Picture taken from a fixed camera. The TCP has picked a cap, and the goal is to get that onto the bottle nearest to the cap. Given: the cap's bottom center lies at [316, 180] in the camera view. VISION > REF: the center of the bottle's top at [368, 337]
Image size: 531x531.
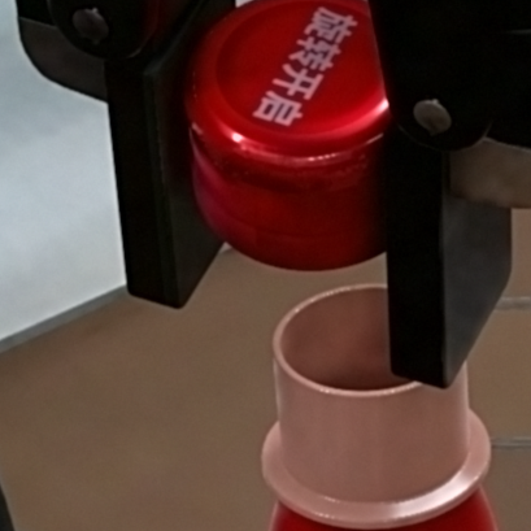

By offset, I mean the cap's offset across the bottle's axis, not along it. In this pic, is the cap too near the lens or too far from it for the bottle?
Too near
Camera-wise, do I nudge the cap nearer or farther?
farther
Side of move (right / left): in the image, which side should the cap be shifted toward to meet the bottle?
Right
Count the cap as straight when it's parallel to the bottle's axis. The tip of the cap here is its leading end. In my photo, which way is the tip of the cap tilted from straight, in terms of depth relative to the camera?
Away from the camera
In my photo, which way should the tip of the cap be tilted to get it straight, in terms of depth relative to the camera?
Toward the camera
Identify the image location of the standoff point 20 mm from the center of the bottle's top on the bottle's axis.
[357, 200]
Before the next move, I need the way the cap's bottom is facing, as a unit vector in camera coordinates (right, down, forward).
[0.02, 0.60, 0.80]
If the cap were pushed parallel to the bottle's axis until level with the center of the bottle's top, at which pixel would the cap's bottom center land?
[334, 388]
